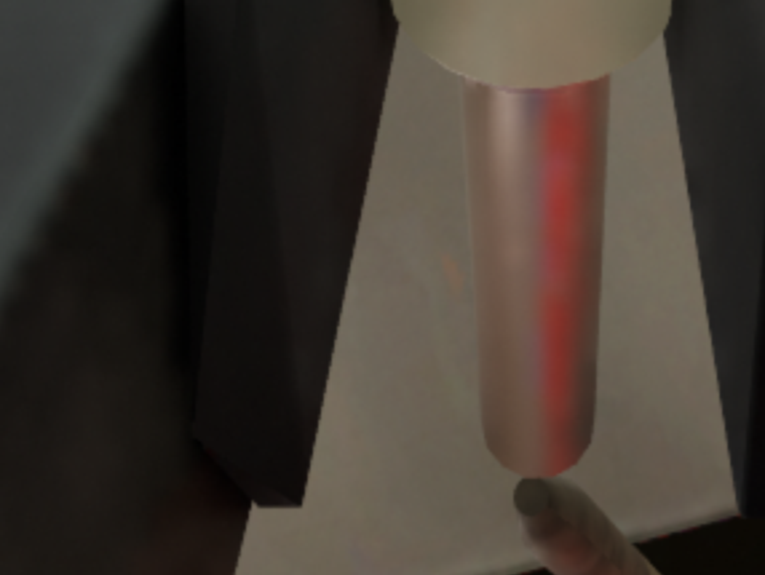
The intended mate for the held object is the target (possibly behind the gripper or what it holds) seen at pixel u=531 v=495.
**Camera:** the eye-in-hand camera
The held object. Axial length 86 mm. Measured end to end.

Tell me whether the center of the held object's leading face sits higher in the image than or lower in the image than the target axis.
Higher
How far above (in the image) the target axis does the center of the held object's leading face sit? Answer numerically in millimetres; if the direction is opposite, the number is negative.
6
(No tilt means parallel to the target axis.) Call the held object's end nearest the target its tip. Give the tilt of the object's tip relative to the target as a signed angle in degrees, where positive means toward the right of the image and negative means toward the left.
-13°
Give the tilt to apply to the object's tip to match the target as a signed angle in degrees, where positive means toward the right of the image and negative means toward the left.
+13°
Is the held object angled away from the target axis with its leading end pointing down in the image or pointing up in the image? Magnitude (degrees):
12° down
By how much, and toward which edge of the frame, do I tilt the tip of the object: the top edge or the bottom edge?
12° toward the top edge
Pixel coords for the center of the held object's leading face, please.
(537, 419)
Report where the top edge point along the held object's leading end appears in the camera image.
(537, 364)
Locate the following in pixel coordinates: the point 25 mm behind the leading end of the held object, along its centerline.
(536, 287)
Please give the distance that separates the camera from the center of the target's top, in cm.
15.1 cm
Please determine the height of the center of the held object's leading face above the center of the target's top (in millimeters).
8
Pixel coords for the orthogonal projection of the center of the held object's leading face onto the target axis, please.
(513, 478)
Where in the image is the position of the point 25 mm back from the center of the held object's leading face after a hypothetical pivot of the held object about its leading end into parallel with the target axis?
(475, 345)
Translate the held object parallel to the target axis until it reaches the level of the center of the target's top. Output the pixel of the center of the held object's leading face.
(553, 438)
